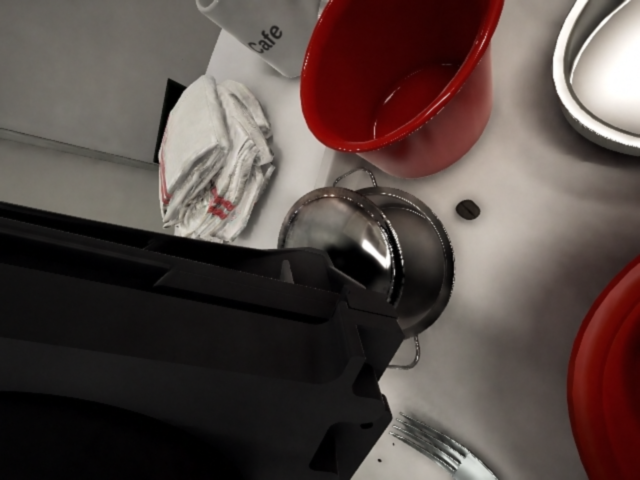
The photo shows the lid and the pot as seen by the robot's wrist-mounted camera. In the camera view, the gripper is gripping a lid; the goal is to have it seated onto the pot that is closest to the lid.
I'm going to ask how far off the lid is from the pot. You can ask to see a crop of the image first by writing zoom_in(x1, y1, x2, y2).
zoom_in(200, 100, 520, 420)
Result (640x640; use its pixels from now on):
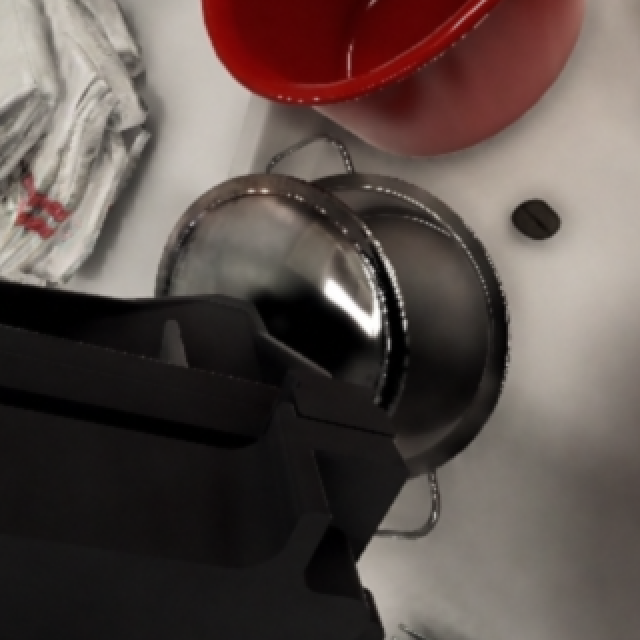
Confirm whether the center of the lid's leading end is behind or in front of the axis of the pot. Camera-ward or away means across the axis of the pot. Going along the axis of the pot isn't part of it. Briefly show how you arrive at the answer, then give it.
Leading end at (258, 325), pot at (334, 326)
Gap along the axis ≈ 15.3 mm
Pushed straight on, it lands at (284, 322)
Its miss has a component of 49.1 px away from the viewer
Scale that way ≈ 2.57 px/mm
Offset = 49.1 / 2.57 = 19.1 mm
So: Behind
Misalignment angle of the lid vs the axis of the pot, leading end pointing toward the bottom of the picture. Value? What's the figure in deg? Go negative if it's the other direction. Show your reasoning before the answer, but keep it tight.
Leading end at (258, 325)
10 mm back along its center line: (239, 331)
If it were straight, that would be at (239, 327)
The difference has a component of 3.8 px toward the bottom of the picture
At about 3.27 px/mm, that's 3.8 / 3.27 = 1.2 mm
Its back end leans asin(1.2 / 10) = 7° that way, so its leading end points toward the top of the picture
So: -7
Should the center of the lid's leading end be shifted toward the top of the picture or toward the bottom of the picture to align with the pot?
Down
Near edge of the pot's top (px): (509, 305)
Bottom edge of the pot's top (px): (357, 485)
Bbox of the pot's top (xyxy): [220, 172, 510, 484]
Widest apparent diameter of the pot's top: 314 px
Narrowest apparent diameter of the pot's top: 286 px
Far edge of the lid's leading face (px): (170, 337)
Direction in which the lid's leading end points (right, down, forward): [0.60, -0.10, 0.79]
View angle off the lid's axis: 37°
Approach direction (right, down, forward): [0.63, 0.01, 0.78]
